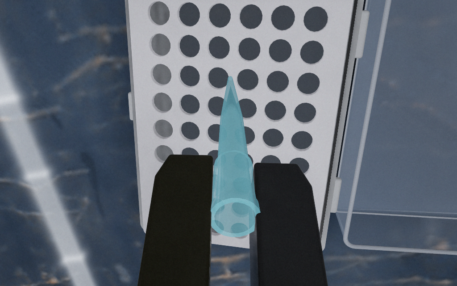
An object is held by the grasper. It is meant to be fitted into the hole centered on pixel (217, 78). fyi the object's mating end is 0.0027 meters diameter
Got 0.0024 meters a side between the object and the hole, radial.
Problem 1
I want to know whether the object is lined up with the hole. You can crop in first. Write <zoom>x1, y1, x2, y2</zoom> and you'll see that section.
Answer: <zoom>180, 30, 280, 130</zoom>
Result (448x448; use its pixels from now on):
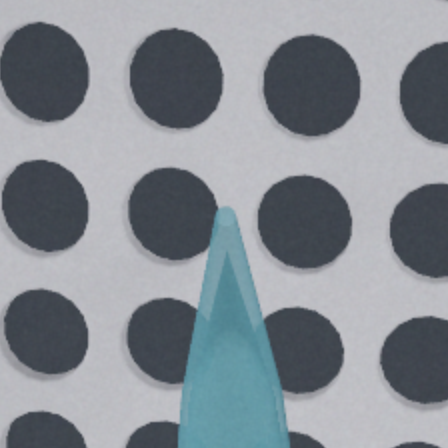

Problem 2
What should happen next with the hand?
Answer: Tilt the object's rear end 10° left and 10° up in the image, pivoting on its leading end. Move the object 4.9 mm left. Then guide it straight in.

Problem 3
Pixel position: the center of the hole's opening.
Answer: (170, 217)

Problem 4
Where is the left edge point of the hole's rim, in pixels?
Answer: (122, 215)

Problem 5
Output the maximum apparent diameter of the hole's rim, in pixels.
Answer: 98 px

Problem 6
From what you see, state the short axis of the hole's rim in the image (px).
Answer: 94 px

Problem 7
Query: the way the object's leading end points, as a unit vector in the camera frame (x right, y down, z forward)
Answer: [-0.01, -0.51, 0.86]

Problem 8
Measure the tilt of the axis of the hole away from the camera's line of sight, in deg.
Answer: 15°

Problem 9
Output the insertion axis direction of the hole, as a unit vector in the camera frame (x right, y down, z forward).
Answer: [0.16, -0.35, 0.92]

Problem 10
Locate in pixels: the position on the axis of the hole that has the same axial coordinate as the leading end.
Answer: (163, 223)

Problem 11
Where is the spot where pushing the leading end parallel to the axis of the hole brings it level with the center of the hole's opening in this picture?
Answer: (231, 209)
